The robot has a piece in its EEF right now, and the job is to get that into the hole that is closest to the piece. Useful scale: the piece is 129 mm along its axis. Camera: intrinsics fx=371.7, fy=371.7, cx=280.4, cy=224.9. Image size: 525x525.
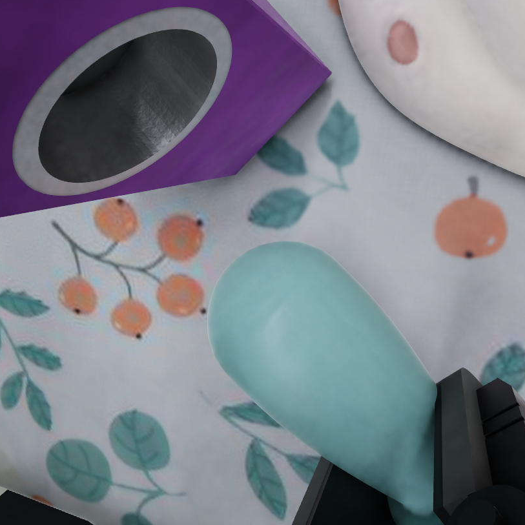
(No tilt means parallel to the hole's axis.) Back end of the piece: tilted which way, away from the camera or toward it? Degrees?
Away from the camera, 5.8°

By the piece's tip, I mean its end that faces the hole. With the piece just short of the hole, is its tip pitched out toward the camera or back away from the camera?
Out toward the camera

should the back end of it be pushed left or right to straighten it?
left

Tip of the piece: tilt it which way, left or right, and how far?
4.6° to the right

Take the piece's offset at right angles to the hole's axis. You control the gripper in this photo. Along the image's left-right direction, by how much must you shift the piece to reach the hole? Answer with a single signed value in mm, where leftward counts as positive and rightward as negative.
-5 mm

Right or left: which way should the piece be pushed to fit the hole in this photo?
It should be pushed to the right.

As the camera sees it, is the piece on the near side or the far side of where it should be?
the far side
